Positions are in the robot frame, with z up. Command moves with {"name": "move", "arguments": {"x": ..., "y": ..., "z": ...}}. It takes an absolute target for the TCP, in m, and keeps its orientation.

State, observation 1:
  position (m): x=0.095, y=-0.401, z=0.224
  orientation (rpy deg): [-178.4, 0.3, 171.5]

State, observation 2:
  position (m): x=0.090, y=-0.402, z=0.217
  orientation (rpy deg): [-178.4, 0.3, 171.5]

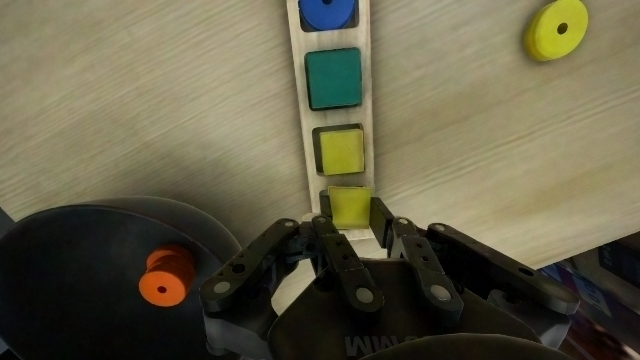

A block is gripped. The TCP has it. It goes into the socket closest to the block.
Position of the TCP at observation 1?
x=0.095, y=-0.401, z=0.224

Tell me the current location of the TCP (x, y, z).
x=0.090, y=-0.402, z=0.217

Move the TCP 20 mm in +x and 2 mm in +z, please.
{"name": "move", "arguments": {"x": 0.110, "y": -0.402, "z": 0.219}}
